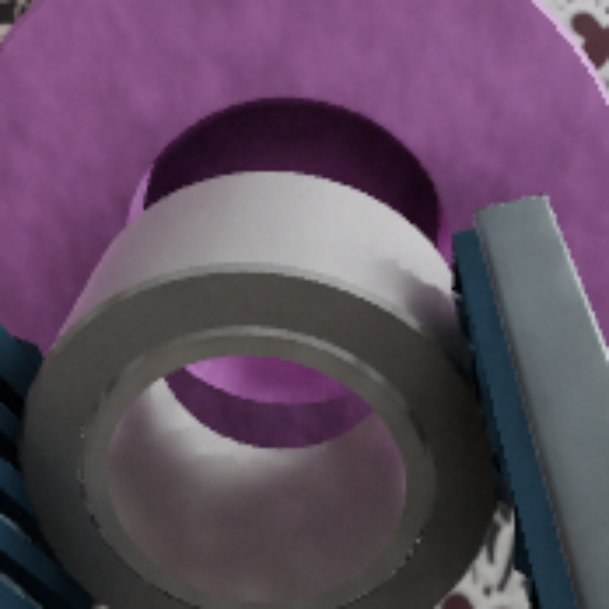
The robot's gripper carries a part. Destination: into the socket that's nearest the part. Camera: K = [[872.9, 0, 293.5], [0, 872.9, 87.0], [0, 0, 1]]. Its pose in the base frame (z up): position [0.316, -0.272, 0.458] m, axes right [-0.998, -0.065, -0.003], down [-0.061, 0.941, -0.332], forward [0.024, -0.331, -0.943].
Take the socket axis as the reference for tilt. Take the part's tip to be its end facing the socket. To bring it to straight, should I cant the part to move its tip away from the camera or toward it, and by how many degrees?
Tip away from the camera, 5°

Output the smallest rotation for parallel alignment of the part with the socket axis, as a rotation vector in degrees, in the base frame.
[5, -1, 1]

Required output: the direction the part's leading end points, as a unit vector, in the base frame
[-0.02, -0.60, -0.80]

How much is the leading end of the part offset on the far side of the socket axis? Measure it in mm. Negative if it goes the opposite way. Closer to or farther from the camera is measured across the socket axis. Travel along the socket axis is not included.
+2

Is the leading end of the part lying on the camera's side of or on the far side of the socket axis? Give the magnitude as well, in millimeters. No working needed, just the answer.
far side, 2 mm

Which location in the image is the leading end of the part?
x=274, y=349

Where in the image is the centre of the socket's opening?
x=286, y=256

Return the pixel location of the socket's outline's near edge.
x=304, y=98

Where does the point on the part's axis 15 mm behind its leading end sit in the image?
x=259, y=452

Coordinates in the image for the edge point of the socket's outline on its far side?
x=270, y=403

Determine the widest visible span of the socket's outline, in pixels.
327 px

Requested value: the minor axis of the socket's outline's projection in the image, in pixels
304 px

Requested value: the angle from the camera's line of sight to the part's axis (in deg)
34 degrees

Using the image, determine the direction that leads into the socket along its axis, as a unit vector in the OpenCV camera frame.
[0.04, -0.21, 0.98]

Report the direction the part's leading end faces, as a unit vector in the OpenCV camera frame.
[0.06, -0.30, 0.95]

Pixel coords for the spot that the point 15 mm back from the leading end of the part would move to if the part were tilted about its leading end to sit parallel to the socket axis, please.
x=264, y=438

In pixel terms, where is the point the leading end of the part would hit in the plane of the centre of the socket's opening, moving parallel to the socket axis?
x=283, y=270
